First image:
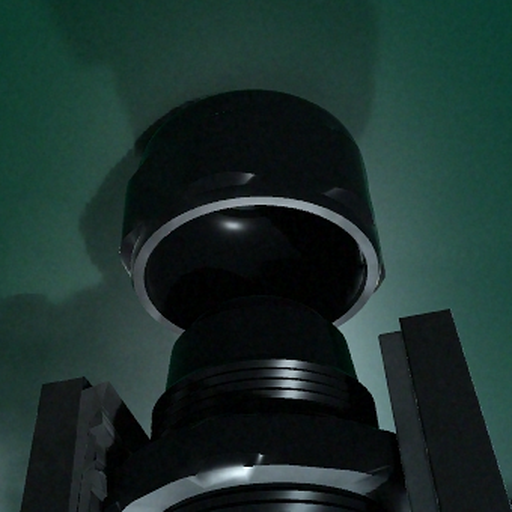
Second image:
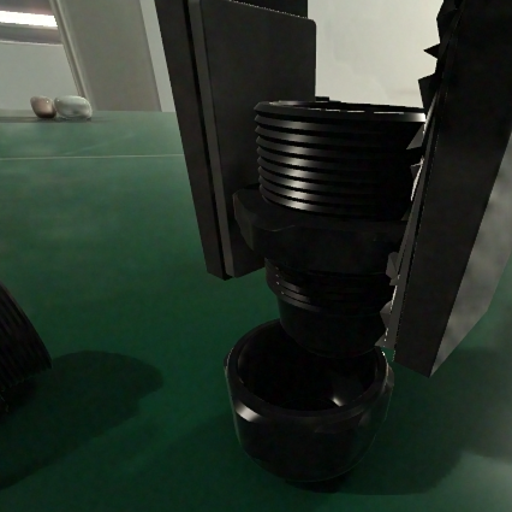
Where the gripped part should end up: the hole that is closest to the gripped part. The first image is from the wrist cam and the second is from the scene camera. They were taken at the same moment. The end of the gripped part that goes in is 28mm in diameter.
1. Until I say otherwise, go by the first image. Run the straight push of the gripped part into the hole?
No. Move the gripped part 0.0085 m toward the viewer. Then guide it straight in.
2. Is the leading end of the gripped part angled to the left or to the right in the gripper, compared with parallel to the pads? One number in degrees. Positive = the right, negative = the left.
0
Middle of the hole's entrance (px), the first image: (255, 281)
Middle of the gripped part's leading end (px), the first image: (257, 333)
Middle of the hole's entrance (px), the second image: (308, 357)
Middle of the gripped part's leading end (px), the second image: (336, 332)
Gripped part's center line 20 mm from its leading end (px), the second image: (342, 254)
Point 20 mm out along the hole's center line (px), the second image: (309, 281)
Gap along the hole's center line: 0.0037 m
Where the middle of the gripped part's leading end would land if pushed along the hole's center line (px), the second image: (335, 344)
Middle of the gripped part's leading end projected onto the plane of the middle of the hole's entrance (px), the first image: (256, 314)
